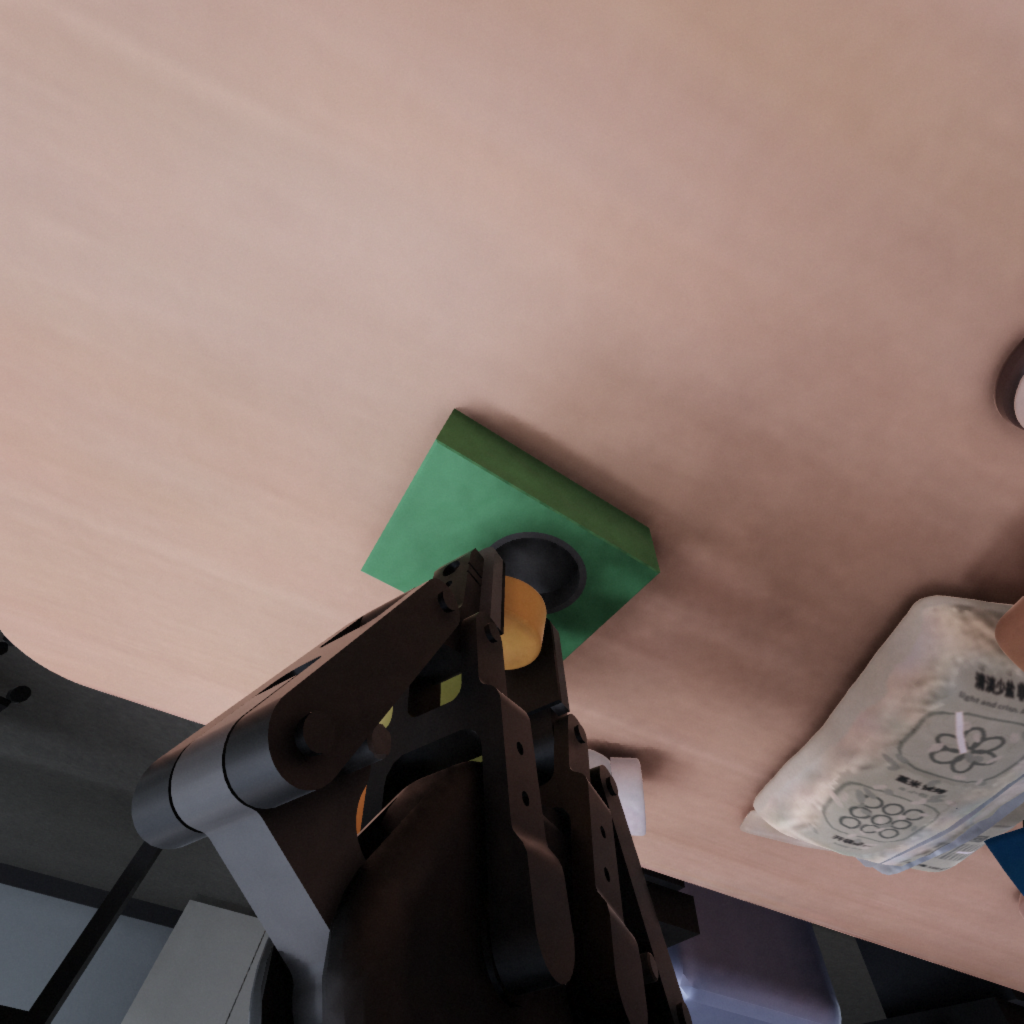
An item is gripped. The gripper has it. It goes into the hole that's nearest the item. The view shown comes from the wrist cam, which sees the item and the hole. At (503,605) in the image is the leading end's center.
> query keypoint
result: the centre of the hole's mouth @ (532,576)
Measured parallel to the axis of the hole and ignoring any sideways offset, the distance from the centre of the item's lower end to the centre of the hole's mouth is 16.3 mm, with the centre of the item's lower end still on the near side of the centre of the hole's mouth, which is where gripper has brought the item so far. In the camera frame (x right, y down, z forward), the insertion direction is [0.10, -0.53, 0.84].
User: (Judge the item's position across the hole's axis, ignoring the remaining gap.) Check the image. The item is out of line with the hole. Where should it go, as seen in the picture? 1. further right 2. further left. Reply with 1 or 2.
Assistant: 1
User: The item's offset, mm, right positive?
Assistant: -9.0 mm
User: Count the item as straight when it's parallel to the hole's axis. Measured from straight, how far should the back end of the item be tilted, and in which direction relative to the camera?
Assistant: 3°, toward the camera
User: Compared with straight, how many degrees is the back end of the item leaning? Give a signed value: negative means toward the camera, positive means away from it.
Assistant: +3°
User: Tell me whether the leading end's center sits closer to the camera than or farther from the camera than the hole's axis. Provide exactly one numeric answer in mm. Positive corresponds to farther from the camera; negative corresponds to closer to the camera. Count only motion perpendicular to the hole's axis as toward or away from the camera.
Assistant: 1.4
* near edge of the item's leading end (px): (506,573)
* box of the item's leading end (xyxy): [461, 573, 547, 634]
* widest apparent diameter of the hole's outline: 94 px
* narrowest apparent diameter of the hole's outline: 72 px
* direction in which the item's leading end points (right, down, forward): [0.17, -0.58, 0.80]
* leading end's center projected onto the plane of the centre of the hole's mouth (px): (508,575)
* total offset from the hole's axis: 9.1 mm
